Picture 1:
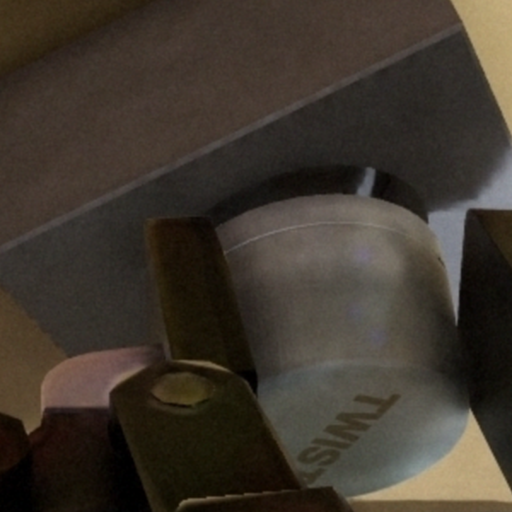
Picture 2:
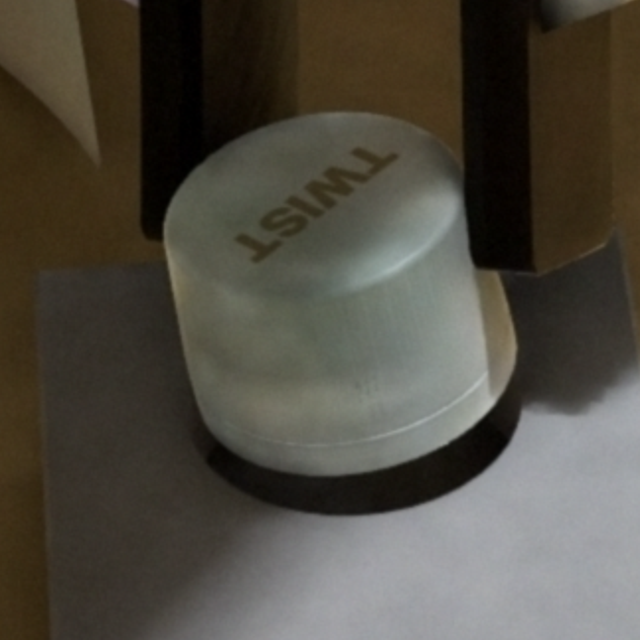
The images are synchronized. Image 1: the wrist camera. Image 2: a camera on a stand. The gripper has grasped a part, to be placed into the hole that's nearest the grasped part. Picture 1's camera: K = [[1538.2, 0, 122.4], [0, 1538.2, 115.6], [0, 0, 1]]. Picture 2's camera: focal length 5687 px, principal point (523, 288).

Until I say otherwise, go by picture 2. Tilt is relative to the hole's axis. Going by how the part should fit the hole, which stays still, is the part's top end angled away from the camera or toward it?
The top end is angled 2 degrees away from the camera.
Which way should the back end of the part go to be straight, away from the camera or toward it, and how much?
Toward the camera, 2 degrees.
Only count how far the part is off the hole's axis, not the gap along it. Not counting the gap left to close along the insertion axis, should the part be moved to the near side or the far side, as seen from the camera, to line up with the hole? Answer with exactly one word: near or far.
near
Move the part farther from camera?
No
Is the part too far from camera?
Yes
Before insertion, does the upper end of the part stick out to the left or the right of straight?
left
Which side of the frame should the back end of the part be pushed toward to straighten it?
Right
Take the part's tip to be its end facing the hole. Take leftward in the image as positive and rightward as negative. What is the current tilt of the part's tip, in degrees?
-7°
